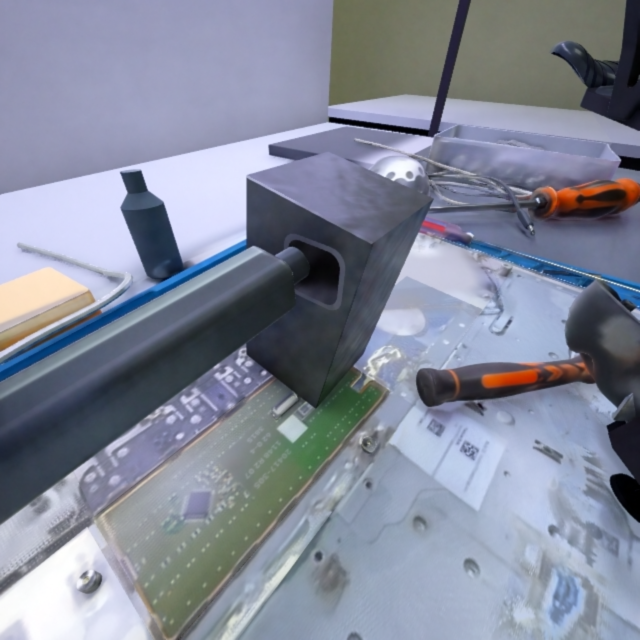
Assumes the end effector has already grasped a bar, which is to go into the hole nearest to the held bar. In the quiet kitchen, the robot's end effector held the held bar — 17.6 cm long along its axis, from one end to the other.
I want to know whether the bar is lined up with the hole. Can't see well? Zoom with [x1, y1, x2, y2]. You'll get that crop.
[40, 160, 340, 460]
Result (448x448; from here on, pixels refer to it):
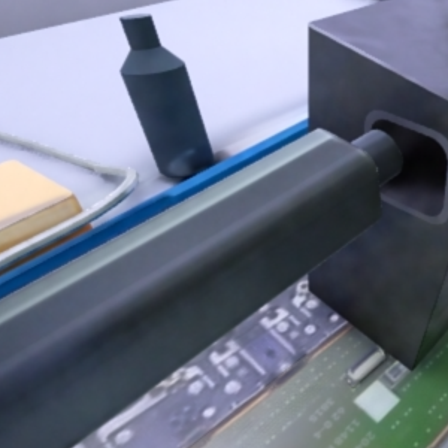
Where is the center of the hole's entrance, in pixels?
(406, 169)
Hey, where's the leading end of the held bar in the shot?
(385, 152)
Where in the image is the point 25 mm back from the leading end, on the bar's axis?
(280, 219)
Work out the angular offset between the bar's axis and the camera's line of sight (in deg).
56
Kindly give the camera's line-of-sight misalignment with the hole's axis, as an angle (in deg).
47
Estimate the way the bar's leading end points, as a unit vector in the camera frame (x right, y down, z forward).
[0.66, -0.54, 0.52]
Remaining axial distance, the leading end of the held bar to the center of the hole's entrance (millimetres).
2.8 mm
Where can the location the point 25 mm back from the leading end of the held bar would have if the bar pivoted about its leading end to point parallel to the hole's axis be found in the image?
(286, 213)
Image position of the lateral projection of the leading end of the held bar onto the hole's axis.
(398, 175)
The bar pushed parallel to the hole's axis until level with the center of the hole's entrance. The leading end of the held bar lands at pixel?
(394, 146)
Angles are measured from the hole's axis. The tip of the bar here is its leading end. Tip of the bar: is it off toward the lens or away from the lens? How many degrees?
Toward the lens, 8°
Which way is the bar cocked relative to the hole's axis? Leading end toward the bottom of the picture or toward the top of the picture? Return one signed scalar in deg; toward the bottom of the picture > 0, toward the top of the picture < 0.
0
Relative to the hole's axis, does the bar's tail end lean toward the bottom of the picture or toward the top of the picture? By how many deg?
0°
